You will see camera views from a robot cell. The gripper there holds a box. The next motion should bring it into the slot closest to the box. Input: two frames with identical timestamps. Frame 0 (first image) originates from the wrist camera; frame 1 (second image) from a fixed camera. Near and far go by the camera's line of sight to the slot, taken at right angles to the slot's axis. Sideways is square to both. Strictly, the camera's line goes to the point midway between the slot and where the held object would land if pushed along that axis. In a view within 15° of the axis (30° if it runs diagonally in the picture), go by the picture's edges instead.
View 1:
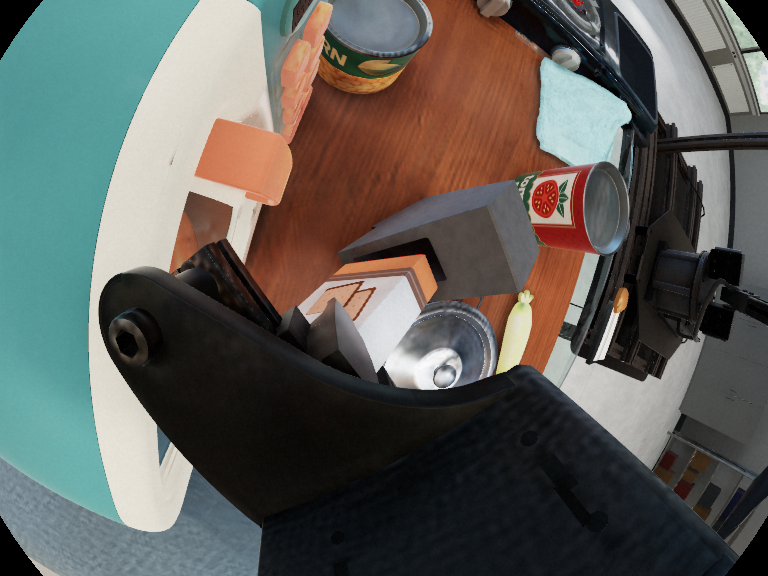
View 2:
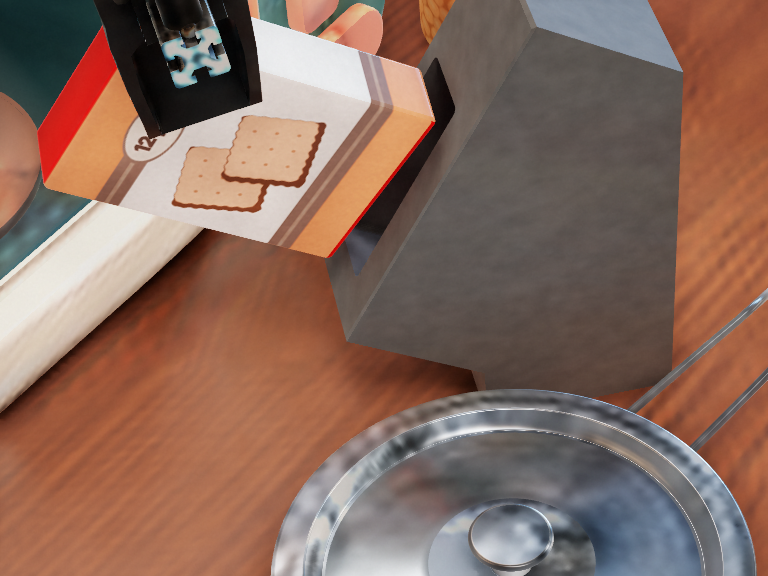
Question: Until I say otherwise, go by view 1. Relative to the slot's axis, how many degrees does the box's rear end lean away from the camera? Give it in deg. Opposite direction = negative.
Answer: -1
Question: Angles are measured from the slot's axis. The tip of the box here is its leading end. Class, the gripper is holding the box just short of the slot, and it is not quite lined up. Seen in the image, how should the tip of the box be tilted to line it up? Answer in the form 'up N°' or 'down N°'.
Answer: down 5°
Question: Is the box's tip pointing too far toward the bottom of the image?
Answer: No
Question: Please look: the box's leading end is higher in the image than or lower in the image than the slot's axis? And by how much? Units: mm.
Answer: 0.2 mm lower
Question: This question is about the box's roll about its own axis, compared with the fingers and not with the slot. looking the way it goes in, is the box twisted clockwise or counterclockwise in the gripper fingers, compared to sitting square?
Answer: clockwise
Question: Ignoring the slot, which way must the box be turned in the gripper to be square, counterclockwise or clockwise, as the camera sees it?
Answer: It must be turned counterclockwise in the gripper.
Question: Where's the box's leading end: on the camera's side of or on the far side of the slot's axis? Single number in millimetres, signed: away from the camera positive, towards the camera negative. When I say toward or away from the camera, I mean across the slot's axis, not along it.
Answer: 0.6
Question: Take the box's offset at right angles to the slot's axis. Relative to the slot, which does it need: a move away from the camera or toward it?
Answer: toward
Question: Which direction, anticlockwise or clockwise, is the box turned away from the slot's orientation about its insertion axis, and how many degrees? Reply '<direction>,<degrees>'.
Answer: clockwise,7
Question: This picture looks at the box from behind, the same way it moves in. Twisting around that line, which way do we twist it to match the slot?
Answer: Counterclockwise.
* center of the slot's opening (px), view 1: [395, 268]
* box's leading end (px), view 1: [389, 274]
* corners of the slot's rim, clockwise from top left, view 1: [352, 258], [427, 236], [447, 280], [370, 291]
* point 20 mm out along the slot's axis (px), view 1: [369, 290]
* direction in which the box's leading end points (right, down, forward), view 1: [0.52, -0.57, 0.64]
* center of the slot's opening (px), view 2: [395, 168]
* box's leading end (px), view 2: [376, 166]
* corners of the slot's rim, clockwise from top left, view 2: [436, 54], [456, 110], [356, 278], [339, 221]
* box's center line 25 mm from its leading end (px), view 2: [281, 139]
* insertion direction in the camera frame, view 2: [0.88, 0.21, 0.43]
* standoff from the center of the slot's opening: 4.8 mm
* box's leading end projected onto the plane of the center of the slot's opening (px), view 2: [395, 171]
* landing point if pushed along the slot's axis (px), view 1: [394, 269]
